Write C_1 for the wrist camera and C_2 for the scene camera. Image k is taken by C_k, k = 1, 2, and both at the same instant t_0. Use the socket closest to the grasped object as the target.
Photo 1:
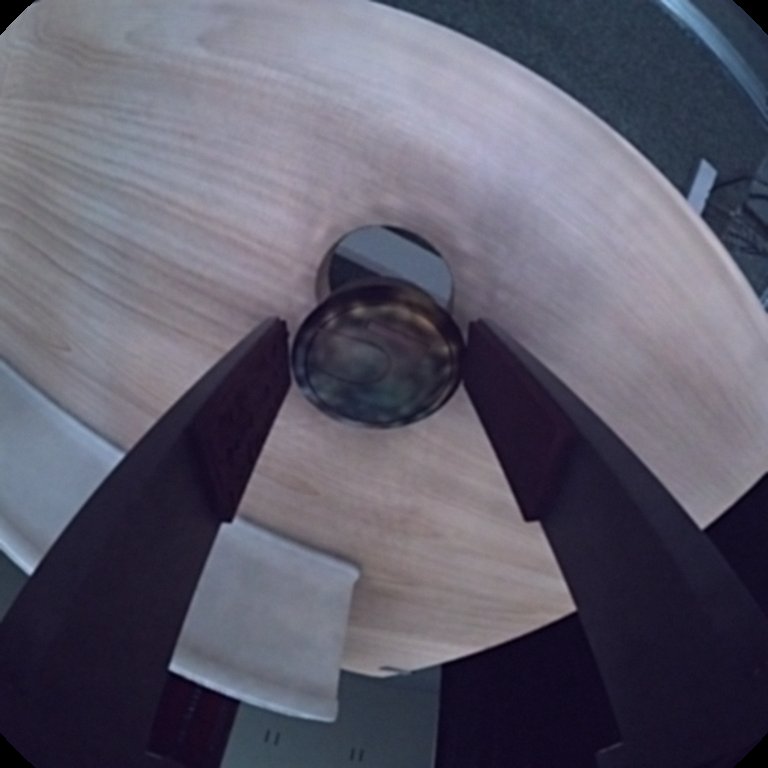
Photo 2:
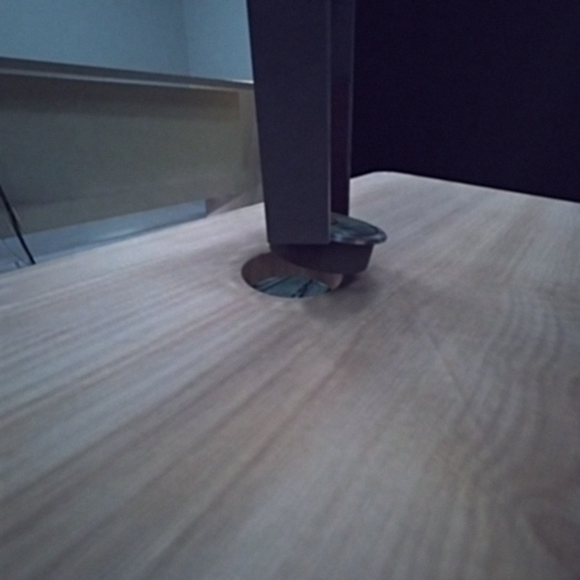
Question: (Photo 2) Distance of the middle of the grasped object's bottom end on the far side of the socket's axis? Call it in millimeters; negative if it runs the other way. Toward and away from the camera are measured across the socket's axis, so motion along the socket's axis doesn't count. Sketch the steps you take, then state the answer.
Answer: Photo 2: leading end at (318, 254), socket at (292, 270)
Photo 1: leading end at (379, 339), socket at (382, 295)
Let g be the gap along the axis, d the offset away from photo 2's camera, and s the offset to the right in photo 2
s ≈ 10.9 mm
In photo 2 it looks 7.0 mm out along the axis: 0.88 g + 0.47 d - 0.02 s = 7.0
In photo 1 it looks 4.5 mm across the axis (right is positive): 0.83 d + 0.56 s = 4.5
Solving: g = 9.2 mm, d = -1.9 mm
=> -1.9
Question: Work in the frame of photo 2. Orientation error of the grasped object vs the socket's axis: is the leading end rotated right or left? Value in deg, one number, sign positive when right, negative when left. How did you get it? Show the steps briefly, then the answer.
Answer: Leading end at (318, 254)
10 mm back along its center line: (323, 231)
If it were straight, that would be at (320, 232)
The difference has a component of 3.5 px right
At about 2.45 px/mm, that's 3.5 / 2.45 = 1.4 mm
Its tail end leans asin(1.4 / 10) = 8° that way, so its leading end points left
=> -8
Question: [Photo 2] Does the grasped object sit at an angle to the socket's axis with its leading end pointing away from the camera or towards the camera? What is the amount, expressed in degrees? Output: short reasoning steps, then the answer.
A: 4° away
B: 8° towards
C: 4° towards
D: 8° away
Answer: If it were straight, the grasped object would be seen about 65° from end-on
It's seen about 73° from end-on
Its tail end leans 73 - 65 = 8° away from the camera, so its leading end points towards the camera
=> B
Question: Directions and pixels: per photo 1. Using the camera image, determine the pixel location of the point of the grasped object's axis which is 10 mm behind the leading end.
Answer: (379, 358)
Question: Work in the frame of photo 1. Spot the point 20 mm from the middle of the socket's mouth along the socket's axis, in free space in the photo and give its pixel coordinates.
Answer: (372, 319)
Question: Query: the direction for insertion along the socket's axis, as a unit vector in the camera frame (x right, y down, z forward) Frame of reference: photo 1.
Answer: [0.14, -0.54, 0.83]
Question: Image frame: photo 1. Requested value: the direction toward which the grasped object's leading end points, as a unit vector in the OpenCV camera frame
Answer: [-0.02, -0.63, 0.77]
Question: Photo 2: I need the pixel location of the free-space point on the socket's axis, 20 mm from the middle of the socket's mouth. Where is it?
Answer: (293, 227)
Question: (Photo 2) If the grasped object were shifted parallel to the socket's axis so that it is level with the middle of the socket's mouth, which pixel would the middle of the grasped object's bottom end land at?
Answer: (316, 273)
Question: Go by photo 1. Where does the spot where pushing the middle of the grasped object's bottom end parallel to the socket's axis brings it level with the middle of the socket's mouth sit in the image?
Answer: (383, 327)
